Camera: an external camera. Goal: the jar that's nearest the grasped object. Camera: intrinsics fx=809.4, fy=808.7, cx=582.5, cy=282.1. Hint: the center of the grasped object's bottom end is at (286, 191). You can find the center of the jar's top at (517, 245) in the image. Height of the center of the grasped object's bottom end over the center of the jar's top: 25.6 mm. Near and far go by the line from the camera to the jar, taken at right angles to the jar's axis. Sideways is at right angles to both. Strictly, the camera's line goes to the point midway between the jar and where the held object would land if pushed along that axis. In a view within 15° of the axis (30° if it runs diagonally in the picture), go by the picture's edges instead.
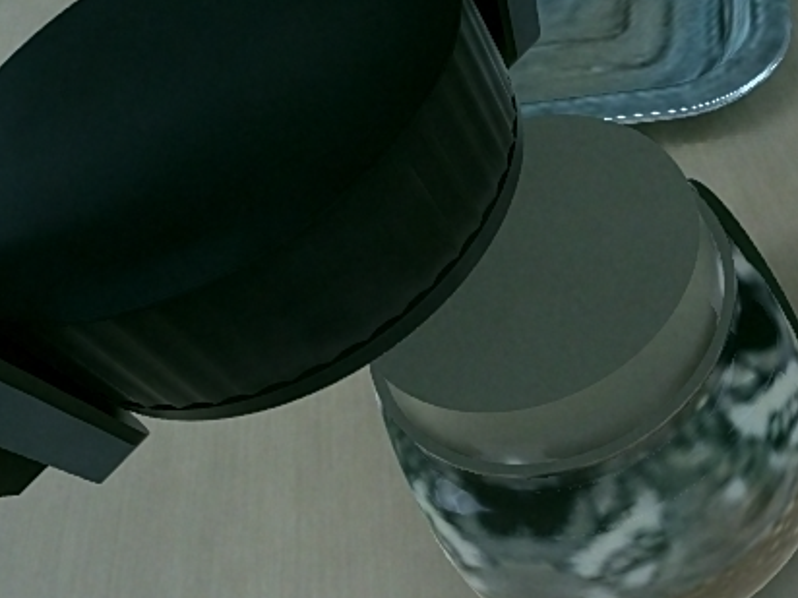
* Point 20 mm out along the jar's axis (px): (470, 155)
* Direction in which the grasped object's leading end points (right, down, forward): [0.24, 0.56, 0.79]
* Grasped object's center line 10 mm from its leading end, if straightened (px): (240, 136)
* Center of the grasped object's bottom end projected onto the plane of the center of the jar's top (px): (376, 300)
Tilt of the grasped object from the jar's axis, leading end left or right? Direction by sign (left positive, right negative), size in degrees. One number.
0
